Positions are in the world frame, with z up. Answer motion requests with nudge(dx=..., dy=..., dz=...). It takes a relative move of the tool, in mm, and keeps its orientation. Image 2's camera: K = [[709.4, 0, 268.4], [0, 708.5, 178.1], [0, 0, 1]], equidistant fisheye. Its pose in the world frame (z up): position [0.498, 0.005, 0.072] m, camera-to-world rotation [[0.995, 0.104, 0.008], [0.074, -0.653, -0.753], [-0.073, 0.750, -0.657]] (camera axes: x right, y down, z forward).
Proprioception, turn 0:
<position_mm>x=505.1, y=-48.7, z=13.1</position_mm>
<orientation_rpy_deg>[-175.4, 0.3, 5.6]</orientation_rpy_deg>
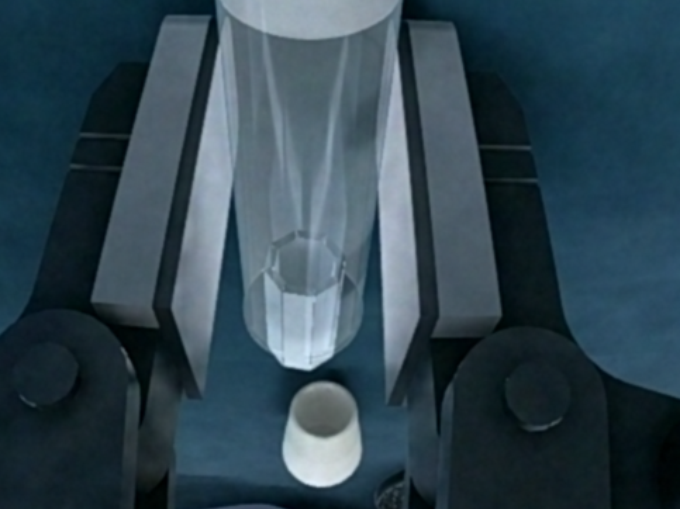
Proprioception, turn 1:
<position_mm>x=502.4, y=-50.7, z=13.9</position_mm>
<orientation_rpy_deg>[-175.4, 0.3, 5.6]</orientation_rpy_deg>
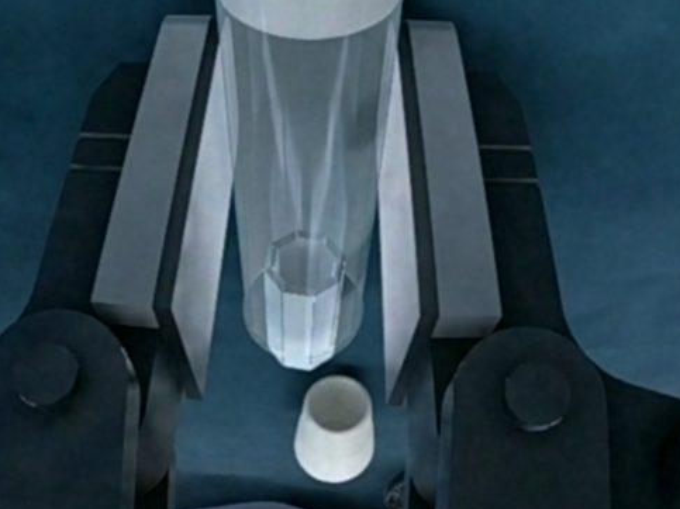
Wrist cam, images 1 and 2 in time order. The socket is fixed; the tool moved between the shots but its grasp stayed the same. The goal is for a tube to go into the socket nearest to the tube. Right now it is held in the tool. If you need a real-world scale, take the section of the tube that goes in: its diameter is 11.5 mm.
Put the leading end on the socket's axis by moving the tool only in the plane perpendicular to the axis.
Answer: nudge(dx=7.1, dy=0.9, dz=-1.8)
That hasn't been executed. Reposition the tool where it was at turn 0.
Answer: nudge(dx=2.7, dy=2.0, dz=-0.8)
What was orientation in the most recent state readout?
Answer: [-175.4, 0.3, 5.6]
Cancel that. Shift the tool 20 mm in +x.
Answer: nudge(dx=20.0, dy=0.0, dz=0.0)
